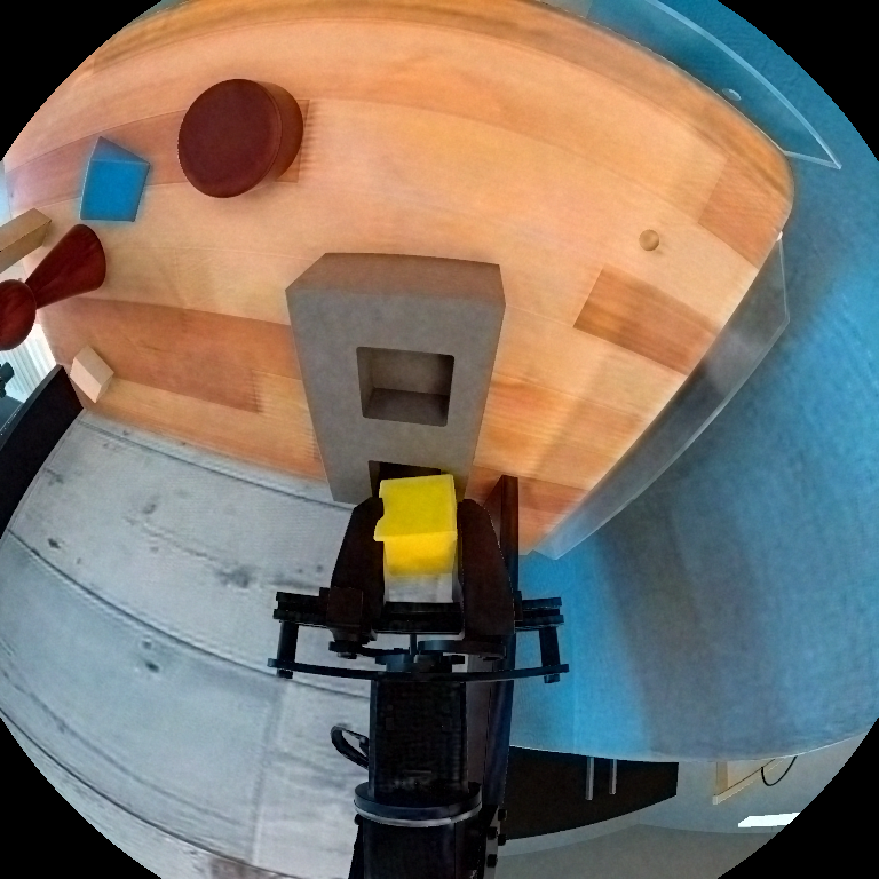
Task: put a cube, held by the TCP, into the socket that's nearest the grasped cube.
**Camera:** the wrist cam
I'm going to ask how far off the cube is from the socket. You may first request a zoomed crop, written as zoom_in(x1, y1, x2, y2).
zoom_in(300, 420, 510, 630)
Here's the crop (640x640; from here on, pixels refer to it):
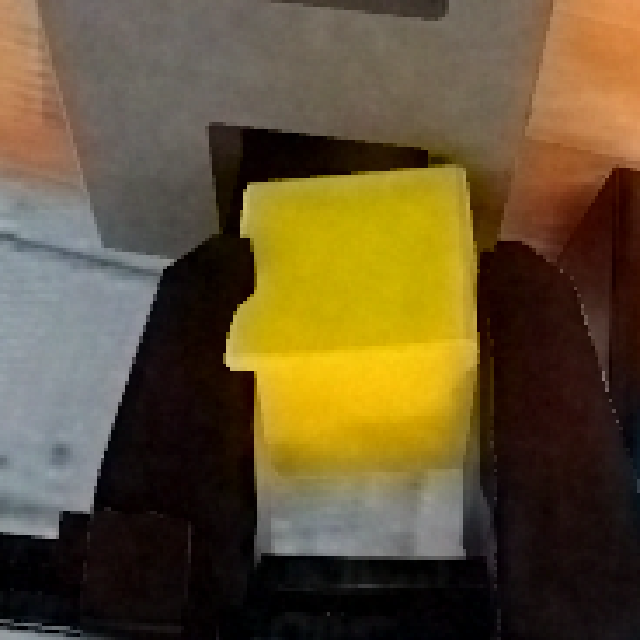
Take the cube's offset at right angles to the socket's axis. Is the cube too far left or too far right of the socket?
right
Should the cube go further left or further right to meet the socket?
left
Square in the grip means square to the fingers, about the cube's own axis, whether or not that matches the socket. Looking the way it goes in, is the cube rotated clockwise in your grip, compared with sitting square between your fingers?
No
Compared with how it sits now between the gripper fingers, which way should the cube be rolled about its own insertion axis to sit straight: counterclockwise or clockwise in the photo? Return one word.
clockwise
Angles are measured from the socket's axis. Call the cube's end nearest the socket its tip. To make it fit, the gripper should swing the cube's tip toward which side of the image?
Right
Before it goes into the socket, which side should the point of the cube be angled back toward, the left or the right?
It should be angled back toward the right.
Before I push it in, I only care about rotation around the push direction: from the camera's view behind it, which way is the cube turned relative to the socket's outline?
Counterclockwise
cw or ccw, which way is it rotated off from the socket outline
ccw
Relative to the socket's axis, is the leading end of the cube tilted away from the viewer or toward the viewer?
Away
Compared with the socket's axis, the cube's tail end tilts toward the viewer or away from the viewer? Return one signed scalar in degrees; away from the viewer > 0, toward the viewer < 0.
-8
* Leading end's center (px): (368, 242)
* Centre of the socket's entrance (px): (317, 201)
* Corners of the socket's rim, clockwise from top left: (205, 121), (430, 149), (415, 270), (222, 245)
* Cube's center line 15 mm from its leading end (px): (367, 332)
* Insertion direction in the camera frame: [0.09, -0.73, 0.68]
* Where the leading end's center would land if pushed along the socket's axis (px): (373, 209)
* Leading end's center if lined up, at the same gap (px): (311, 234)
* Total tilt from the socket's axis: 9°
